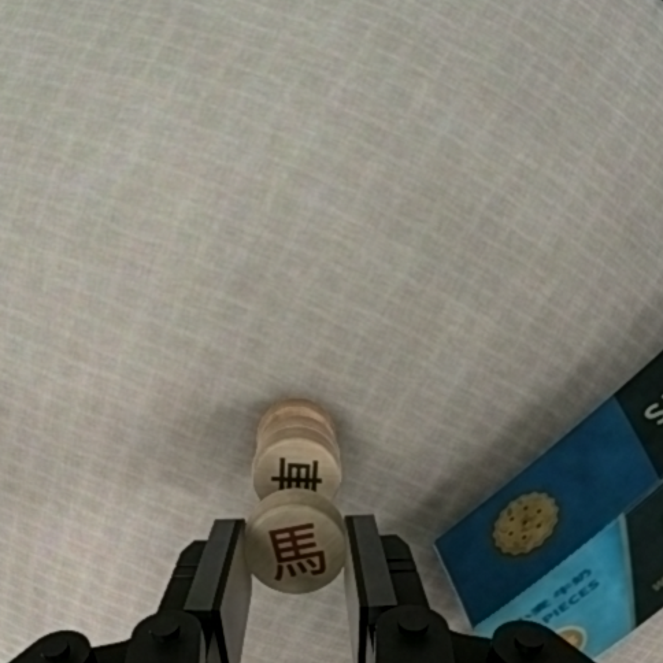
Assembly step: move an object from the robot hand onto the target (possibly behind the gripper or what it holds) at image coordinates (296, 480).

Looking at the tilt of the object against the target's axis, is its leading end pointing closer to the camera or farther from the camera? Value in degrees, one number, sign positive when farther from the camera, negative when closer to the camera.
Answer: +2
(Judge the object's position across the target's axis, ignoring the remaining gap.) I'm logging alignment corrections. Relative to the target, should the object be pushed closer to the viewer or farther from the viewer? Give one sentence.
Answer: It should be pushed closer to the viewer.
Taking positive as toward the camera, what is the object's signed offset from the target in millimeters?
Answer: -6 mm
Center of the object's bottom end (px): [296, 531]
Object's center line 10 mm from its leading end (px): [295, 552]
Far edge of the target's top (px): [295, 519]
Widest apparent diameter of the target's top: 88 px
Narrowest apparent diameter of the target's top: 79 px
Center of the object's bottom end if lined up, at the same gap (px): [295, 511]
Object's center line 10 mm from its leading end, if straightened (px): [295, 553]
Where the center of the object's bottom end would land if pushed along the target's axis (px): [297, 498]
